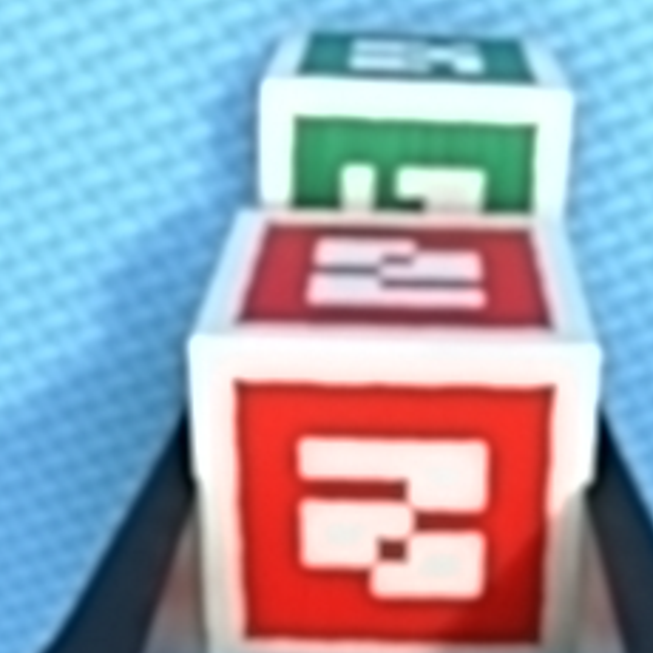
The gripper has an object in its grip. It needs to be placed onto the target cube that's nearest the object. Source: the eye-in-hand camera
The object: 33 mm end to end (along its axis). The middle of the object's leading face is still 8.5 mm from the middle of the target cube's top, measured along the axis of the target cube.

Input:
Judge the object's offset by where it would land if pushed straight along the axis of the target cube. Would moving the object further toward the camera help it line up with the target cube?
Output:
Yes
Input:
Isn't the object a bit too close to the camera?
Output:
No
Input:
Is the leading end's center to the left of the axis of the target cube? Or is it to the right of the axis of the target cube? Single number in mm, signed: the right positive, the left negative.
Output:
-1.4
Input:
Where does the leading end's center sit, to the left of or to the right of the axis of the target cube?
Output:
Left
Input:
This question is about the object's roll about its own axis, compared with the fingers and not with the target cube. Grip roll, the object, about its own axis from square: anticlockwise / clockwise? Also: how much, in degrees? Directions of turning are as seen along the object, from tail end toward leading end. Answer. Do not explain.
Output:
0°
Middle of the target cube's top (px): (410, 234)
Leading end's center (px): (396, 359)
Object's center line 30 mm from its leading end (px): (393, 504)
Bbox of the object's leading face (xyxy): [238, 209, 559, 494]
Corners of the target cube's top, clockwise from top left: (260, 80), (572, 93), (551, 376), (259, 366)
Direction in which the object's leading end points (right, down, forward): [-0.06, -0.23, 0.97]
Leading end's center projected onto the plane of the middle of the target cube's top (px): (397, 328)
